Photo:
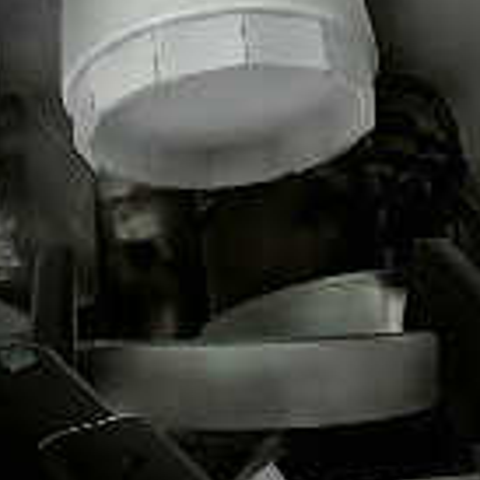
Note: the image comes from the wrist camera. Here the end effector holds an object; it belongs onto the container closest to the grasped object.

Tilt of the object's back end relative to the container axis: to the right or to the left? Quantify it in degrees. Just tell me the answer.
Left, 5 degrees
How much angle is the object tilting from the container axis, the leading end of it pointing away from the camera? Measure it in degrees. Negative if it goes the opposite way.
-12
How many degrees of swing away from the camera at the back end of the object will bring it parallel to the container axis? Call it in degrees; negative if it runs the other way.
-12
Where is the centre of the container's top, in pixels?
(228, 136)
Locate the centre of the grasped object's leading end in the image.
(252, 339)
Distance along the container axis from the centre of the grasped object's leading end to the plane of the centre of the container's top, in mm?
39 mm
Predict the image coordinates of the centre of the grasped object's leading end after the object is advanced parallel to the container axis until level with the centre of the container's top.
(227, 135)
